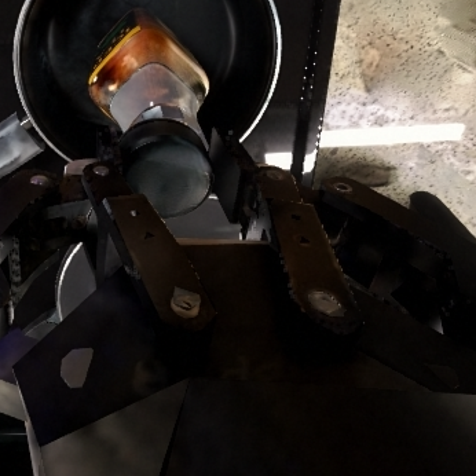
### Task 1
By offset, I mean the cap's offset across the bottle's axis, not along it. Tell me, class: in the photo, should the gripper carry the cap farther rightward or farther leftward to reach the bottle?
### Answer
It should carry it farther rightward.

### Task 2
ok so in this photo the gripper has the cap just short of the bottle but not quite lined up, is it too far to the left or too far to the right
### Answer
too far to the left

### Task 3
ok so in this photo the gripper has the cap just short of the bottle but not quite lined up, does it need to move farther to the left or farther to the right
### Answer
farther to the right

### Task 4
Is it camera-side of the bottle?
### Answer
Yes.

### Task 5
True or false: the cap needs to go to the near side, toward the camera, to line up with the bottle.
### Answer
False
